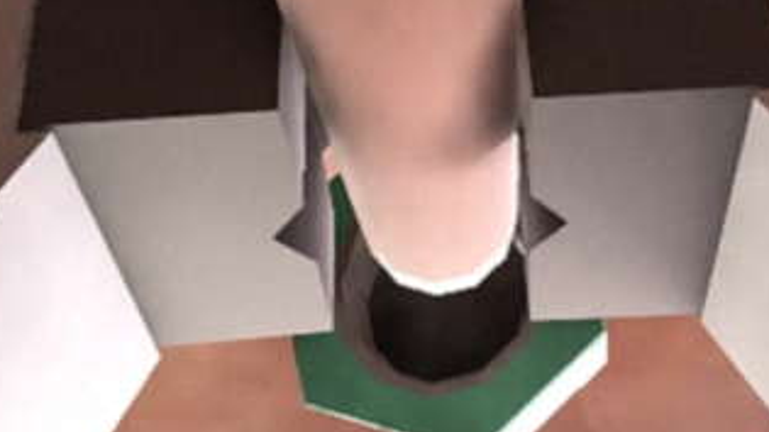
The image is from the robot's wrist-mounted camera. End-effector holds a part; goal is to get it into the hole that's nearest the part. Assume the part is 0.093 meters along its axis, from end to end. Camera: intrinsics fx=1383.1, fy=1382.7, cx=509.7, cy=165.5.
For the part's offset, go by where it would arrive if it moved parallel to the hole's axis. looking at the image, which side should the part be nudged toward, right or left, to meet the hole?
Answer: left
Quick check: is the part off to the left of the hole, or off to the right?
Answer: It's off to the right.
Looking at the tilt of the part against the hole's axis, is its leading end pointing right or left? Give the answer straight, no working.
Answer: Left
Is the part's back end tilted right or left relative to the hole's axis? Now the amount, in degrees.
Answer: Right, 5°
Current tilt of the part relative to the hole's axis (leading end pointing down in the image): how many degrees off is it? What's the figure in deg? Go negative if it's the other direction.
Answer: -5
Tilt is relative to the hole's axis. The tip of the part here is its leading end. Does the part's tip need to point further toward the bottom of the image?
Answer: Yes
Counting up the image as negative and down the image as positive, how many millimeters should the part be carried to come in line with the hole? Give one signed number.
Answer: +2 mm
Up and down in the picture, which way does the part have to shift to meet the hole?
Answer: Down
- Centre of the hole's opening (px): [435, 281]
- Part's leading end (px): [440, 215]
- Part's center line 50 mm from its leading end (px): [403, 78]
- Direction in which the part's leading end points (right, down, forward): [-0.02, 0.15, 0.99]
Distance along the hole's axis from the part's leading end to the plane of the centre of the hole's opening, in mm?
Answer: Unclear when looking along the axis: about 10 to 23 mm. A look from the side would settle it.
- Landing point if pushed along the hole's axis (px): [463, 256]
